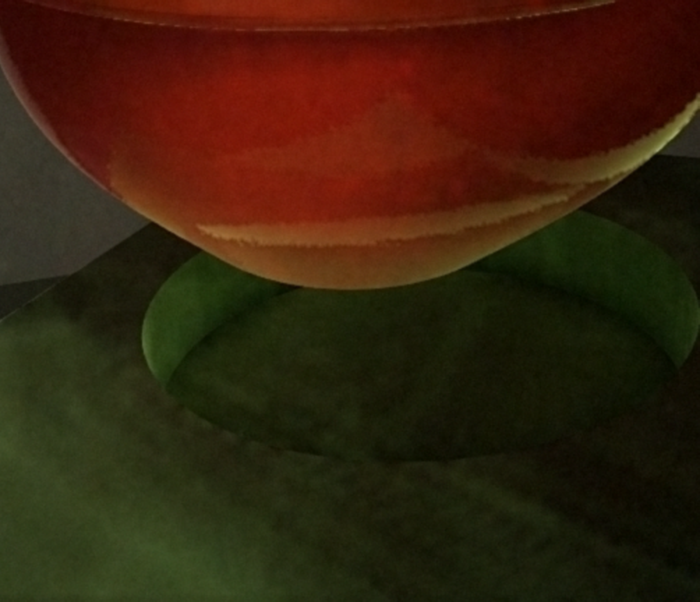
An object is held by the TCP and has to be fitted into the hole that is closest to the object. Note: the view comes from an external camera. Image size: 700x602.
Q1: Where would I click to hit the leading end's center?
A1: [346, 197]
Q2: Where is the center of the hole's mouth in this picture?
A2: [402, 297]
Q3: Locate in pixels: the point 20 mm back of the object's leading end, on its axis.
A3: [348, 74]
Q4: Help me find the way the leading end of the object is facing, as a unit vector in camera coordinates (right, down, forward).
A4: [0.09, 0.81, 0.58]
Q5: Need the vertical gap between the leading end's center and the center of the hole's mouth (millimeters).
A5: 14.8
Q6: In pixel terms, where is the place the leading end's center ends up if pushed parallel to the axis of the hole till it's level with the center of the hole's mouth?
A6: [353, 283]
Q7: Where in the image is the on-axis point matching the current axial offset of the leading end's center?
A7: [397, 208]
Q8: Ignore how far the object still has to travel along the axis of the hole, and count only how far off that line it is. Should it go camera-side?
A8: Yes.
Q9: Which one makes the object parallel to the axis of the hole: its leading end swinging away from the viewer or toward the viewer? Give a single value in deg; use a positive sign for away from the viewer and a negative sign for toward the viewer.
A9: -7
